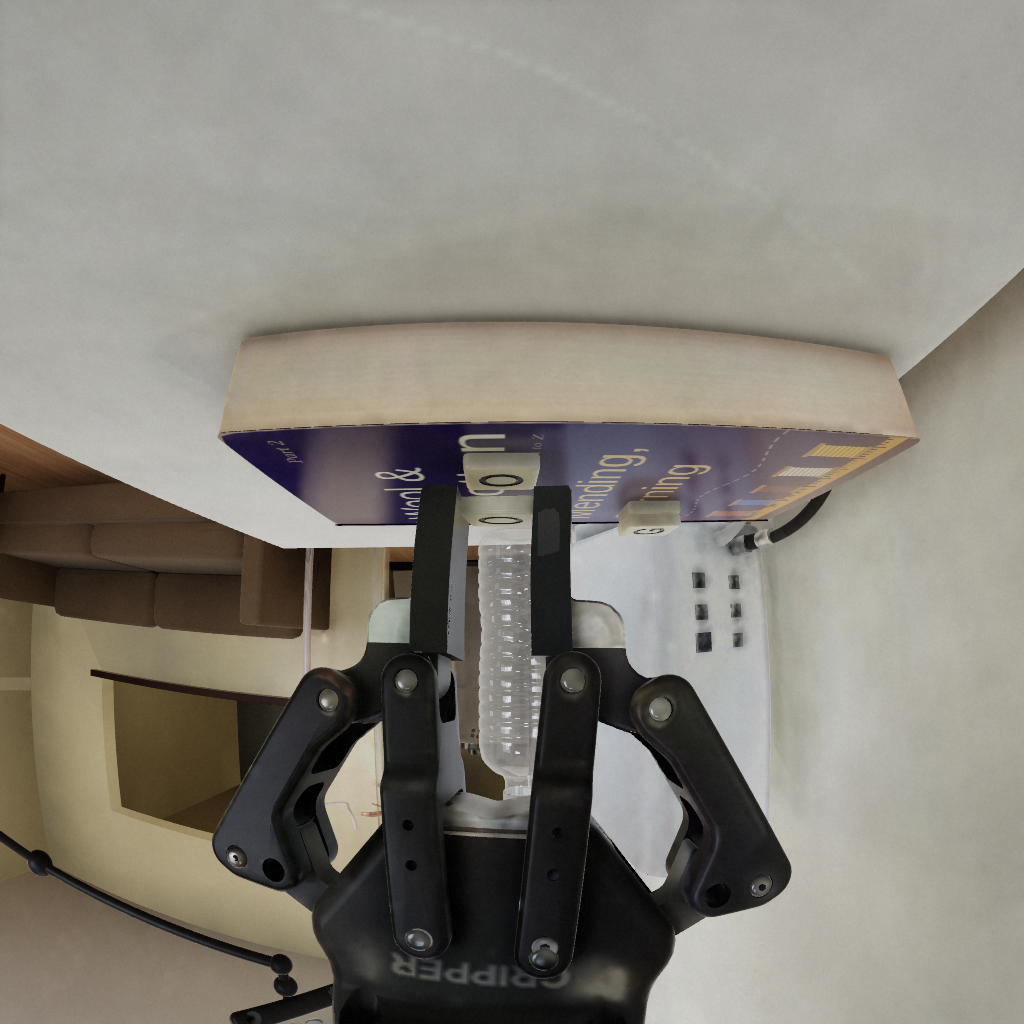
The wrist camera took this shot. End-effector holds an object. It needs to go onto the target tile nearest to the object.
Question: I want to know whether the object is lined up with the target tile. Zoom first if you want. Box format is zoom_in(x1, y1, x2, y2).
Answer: zoom_in(430, 440, 590, 600)
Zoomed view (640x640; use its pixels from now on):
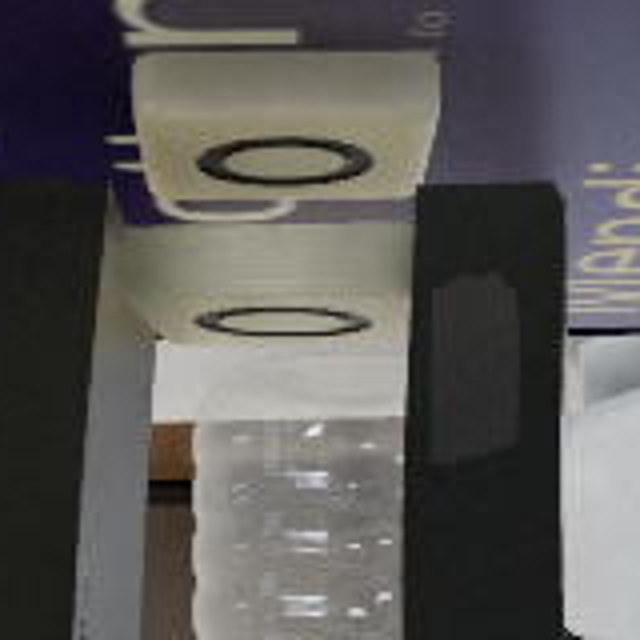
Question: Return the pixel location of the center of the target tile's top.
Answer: [285, 162]
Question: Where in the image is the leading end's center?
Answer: [285, 256]
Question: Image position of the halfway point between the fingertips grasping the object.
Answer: [273, 248]
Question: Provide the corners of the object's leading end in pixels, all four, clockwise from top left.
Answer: [109, 225], [423, 220], [441, 284], [167, 287]
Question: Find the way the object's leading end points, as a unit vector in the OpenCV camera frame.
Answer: [0.01, -0.98, 0.20]
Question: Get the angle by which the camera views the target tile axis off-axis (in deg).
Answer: 73°
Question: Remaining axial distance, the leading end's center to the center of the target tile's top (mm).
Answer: 6.5 mm
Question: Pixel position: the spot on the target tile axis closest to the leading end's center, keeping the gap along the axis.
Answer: [286, 257]
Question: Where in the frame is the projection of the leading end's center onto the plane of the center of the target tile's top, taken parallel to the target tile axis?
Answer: [284, 161]
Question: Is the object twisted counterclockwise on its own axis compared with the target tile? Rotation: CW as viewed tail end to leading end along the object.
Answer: yes
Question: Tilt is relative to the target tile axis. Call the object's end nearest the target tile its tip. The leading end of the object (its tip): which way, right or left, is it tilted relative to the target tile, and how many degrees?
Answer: Right, 2°
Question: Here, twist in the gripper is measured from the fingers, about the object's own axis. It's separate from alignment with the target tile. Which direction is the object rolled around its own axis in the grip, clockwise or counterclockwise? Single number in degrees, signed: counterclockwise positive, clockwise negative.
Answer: 2
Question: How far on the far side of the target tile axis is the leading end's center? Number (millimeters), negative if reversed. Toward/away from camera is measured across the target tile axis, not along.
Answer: -0.2
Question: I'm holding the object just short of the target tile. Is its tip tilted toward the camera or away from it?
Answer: Toward the camera.
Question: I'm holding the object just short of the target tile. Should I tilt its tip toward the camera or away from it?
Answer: Away from the camera.
